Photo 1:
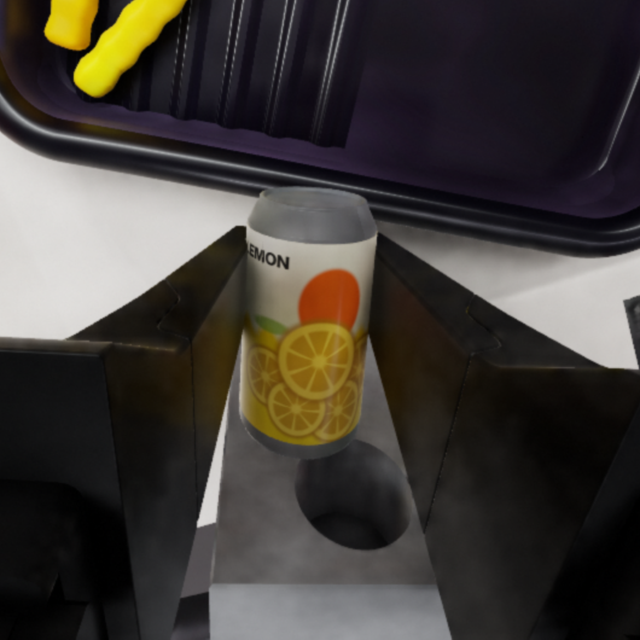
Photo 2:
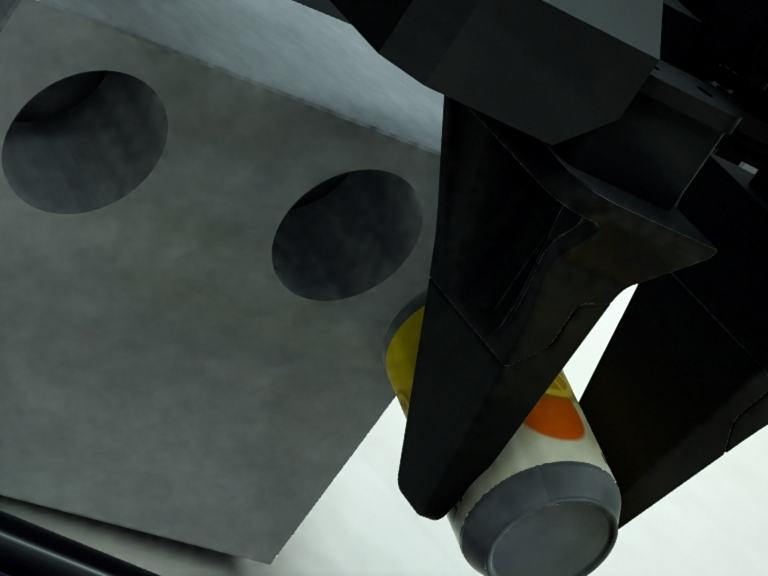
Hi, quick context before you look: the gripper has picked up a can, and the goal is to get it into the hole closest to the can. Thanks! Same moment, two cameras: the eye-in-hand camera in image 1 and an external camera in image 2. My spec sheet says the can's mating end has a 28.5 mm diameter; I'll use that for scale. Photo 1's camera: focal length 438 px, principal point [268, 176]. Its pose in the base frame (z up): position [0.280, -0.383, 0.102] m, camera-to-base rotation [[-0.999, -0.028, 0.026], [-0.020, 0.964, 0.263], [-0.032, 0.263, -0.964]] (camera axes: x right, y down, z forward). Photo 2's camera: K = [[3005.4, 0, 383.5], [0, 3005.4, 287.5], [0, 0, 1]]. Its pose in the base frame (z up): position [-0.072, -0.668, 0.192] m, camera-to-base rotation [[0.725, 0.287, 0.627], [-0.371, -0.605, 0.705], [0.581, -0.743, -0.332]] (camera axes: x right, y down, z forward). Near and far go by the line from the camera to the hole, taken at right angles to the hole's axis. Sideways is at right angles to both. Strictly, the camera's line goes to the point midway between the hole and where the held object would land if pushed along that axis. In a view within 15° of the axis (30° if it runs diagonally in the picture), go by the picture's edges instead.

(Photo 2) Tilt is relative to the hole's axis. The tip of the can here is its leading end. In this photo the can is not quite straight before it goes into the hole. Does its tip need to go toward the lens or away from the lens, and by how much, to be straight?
Away from the lens, 2°
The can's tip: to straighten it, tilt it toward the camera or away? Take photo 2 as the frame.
Away, by 2°.
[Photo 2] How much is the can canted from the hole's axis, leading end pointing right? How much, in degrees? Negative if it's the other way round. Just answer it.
6
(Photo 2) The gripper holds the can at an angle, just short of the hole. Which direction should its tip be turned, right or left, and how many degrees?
Left, 6 degrees
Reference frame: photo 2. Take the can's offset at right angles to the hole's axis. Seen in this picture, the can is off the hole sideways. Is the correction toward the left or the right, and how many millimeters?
Toward the left, 7.5 mm
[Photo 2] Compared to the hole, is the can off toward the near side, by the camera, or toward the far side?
Toward the far side, 12.2 mm.
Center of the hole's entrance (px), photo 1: [352, 486]
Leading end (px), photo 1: [298, 414]
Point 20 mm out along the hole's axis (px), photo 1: [358, 421]
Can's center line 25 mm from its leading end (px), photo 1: [305, 315]
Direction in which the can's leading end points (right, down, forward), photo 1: [-0.05, 0.99, 0.15]
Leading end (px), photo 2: [455, 330]
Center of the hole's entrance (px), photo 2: [347, 236]
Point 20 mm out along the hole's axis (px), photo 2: [389, 303]
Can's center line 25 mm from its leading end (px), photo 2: [499, 430]
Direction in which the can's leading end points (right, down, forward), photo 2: [-0.28, -0.68, 0.68]
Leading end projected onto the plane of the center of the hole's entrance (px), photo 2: [408, 255]
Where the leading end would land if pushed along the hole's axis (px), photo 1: [295, 487]
